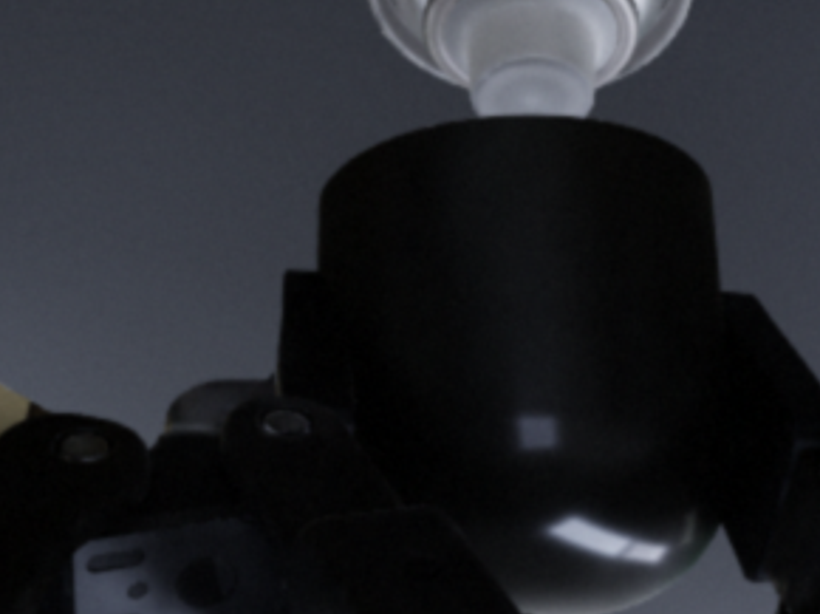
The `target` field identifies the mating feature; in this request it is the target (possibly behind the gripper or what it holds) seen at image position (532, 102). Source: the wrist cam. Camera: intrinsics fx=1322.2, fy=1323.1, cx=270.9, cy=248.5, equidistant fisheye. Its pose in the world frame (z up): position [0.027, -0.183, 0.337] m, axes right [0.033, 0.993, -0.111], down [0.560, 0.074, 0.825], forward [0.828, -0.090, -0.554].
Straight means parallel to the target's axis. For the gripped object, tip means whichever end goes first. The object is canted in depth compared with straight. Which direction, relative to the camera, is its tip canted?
Toward the camera
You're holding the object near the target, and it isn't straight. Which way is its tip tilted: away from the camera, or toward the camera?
toward
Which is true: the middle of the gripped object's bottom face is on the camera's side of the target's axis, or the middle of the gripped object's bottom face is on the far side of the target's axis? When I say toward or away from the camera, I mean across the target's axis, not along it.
Camera's side
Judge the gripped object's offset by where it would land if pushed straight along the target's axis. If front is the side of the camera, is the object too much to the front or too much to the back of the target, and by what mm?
Too much to the front, 1.5 mm.
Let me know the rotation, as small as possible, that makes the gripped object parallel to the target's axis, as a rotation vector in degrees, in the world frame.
[4, -10, 0]
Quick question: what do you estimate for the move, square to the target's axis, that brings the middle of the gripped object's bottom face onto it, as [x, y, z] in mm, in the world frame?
[1.2, 2.5, 0.0]
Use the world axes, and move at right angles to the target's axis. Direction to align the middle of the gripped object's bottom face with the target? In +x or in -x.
+x
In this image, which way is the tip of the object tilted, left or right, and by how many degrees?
Left, 2 degrees
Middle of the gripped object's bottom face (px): (515,210)
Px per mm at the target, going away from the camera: 4.6
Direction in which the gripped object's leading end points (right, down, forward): [0.04, -0.92, 0.40]
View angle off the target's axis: 49 degrees
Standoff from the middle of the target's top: 20.0 mm
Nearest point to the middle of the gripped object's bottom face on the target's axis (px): (533,217)
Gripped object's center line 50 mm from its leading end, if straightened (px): (507,570)
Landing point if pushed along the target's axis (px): (515,95)
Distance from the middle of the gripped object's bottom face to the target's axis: 2.8 mm
